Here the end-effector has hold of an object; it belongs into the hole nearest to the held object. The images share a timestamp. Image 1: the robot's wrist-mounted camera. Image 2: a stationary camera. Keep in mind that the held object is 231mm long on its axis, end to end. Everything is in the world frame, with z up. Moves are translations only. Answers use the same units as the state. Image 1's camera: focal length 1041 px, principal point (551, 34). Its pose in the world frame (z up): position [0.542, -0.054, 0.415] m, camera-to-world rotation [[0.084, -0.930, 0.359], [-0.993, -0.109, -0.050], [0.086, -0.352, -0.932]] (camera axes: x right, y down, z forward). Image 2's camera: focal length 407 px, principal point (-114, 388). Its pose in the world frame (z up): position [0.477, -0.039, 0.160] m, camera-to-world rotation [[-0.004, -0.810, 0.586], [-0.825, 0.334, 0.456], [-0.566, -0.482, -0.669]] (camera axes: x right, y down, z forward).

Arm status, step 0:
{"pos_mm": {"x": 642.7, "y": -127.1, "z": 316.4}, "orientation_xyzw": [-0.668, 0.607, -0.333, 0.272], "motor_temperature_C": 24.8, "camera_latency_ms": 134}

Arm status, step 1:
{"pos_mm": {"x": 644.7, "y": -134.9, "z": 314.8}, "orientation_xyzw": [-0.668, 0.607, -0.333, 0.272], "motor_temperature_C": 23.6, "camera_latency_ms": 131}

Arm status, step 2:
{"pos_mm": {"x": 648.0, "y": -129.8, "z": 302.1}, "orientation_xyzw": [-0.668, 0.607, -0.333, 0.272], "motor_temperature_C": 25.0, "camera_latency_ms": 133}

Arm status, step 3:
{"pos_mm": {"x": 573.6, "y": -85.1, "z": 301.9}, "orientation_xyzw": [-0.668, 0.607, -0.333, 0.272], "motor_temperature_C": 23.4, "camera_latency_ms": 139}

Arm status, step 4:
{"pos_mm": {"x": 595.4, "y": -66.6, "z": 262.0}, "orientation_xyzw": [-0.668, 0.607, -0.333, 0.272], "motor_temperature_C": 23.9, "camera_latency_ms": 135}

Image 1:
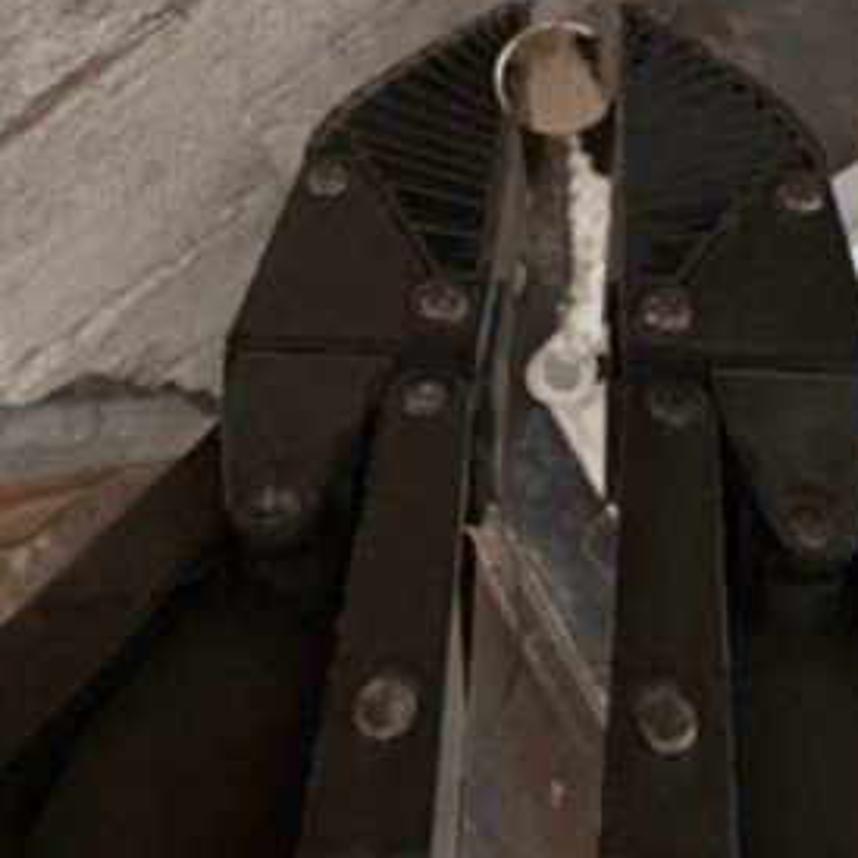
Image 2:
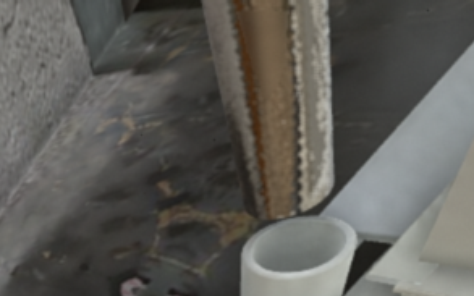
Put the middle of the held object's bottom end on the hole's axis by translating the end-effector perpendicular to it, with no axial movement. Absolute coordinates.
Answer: {"x": 586.7, "y": -65.1, "z": 262.0}
